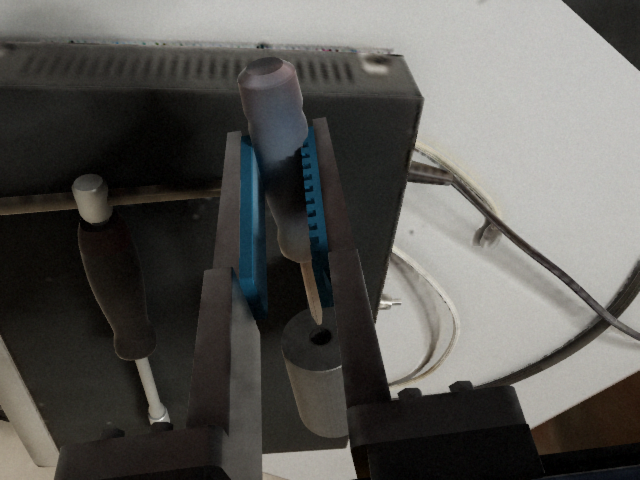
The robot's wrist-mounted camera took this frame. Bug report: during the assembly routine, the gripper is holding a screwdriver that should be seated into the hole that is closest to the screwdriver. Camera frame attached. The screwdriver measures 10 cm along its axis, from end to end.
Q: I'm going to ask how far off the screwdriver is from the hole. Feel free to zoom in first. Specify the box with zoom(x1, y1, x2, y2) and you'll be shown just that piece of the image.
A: zoom(280, 260, 390, 370)
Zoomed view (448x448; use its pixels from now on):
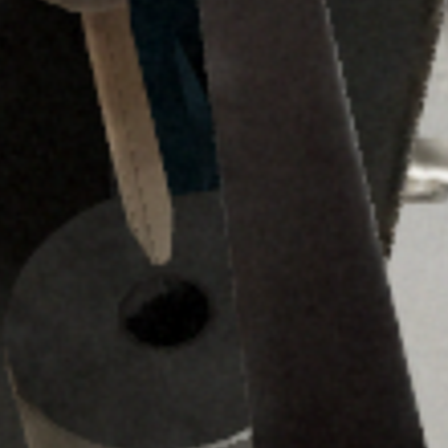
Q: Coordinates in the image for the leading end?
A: [159, 258]
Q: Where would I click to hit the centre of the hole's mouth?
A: [167, 312]
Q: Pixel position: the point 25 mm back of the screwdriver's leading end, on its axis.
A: [117, 70]
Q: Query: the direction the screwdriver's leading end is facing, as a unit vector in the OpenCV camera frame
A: [0.13, 0.71, 0.69]
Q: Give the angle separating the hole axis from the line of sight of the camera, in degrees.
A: 38°
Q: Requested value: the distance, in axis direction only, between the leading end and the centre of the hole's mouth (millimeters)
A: 4.7 mm
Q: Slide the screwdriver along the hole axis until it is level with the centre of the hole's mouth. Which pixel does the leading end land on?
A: [165, 291]
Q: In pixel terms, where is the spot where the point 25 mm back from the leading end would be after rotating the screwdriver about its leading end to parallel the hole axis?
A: [122, 64]
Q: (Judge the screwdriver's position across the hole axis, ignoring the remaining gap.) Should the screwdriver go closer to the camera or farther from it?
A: Closer
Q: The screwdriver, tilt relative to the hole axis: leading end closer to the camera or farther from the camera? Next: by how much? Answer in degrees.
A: farther, 1°
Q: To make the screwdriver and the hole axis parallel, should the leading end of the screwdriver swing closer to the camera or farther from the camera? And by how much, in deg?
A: closer, 1°
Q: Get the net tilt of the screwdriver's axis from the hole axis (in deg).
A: 2°
